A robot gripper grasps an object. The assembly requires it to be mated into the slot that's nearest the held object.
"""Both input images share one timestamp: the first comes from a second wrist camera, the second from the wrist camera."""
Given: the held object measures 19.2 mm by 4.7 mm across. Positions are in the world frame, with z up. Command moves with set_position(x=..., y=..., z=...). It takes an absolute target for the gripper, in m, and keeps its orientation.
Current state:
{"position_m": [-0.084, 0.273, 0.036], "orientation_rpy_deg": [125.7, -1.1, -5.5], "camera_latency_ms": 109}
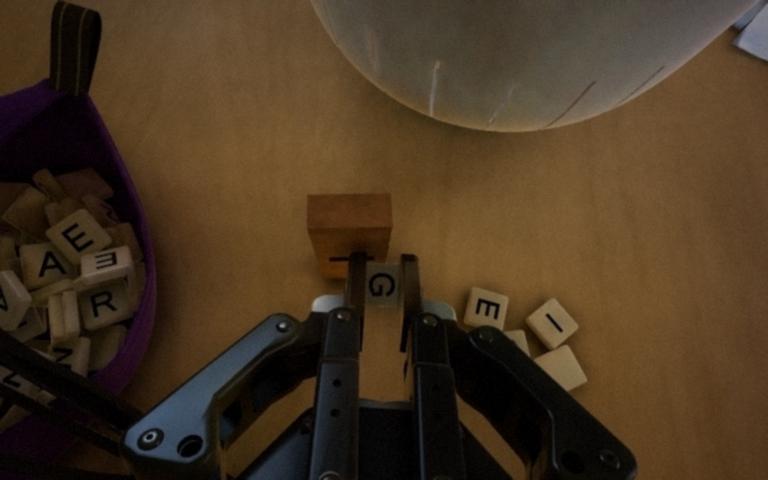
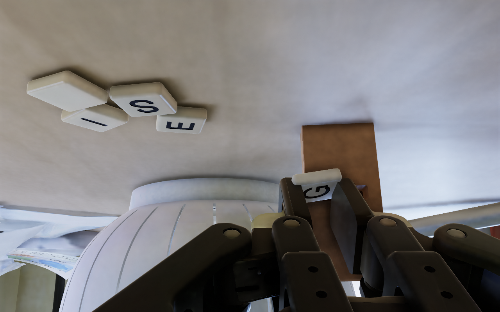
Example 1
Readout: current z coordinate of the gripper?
0.036
